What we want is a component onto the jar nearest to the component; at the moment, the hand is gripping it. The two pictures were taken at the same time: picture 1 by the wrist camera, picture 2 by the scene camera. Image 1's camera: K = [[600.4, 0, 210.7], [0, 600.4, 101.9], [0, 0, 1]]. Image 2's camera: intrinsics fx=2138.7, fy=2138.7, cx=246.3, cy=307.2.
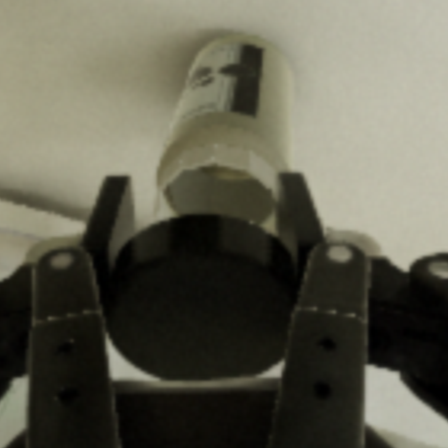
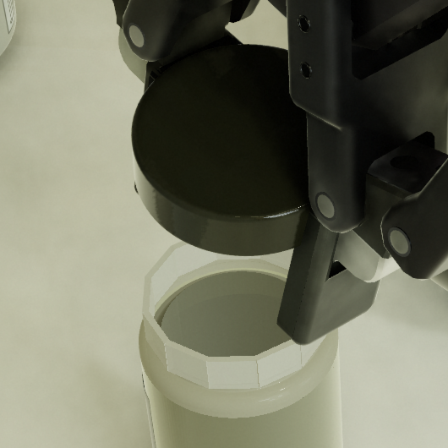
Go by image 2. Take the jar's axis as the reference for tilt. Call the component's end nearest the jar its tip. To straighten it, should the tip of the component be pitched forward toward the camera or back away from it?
The tip should be pitched forward toward the camera.
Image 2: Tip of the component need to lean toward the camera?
Yes
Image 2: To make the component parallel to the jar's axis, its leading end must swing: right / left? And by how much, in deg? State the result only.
Right, 2°
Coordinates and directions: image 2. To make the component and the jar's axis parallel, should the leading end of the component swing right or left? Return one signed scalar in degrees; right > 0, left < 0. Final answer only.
2
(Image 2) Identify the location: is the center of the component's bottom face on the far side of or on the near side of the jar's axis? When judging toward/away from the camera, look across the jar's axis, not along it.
Far side
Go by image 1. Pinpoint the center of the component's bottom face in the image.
(204, 284)
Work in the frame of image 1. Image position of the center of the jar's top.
(218, 215)
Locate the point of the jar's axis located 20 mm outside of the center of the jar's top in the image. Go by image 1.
(210, 265)
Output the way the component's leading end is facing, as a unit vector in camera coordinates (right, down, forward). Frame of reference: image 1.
[0.00, -0.51, 0.86]
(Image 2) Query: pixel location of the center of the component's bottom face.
(247, 166)
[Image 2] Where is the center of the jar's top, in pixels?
(233, 292)
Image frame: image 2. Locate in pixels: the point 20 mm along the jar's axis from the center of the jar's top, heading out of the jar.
(227, 224)
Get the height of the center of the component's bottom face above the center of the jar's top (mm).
32.4 mm
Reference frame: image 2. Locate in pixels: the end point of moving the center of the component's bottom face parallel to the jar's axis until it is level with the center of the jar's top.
(256, 278)
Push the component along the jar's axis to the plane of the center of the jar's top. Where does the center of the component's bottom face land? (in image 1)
(219, 199)
